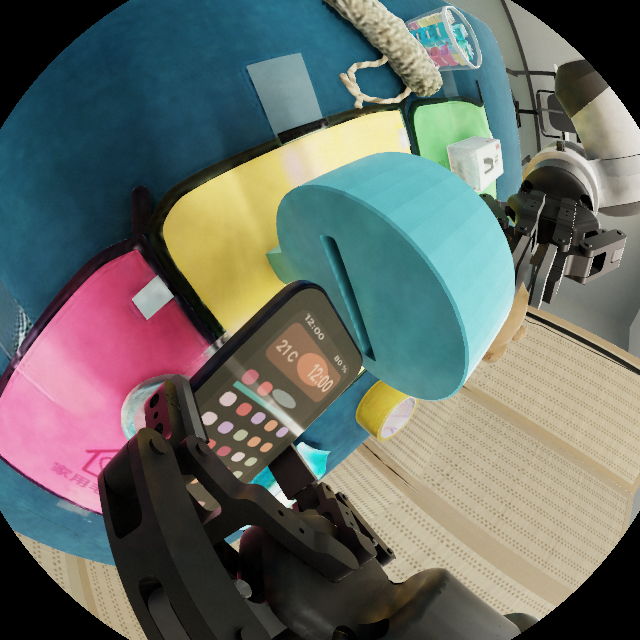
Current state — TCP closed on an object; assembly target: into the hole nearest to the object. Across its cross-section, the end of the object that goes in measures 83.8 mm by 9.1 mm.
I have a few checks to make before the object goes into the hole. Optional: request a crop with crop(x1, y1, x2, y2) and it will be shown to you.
crop(120, 160, 450, 490)
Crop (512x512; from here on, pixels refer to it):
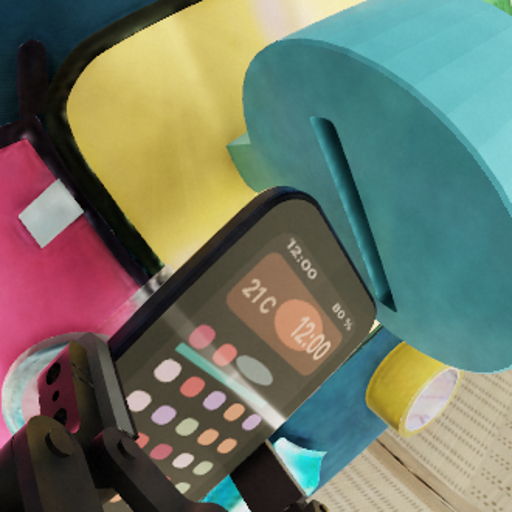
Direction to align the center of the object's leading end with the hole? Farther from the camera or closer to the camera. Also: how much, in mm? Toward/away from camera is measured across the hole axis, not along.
12 mm closer
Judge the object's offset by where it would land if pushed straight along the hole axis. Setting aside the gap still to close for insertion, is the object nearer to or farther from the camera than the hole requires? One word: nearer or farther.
farther
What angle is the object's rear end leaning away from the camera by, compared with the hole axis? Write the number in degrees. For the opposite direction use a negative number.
+4
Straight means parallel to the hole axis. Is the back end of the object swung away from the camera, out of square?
Yes
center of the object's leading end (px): [345, 254]
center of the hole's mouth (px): [361, 230]
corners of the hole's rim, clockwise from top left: [308, 115], [332, 120], [398, 314], [378, 301]
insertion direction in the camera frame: [0.75, -0.60, 0.27]
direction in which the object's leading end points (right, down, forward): [0.69, -0.69, 0.21]
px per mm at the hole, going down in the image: 3.0
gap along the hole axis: 6 mm
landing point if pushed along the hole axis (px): [357, 244]
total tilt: 7°
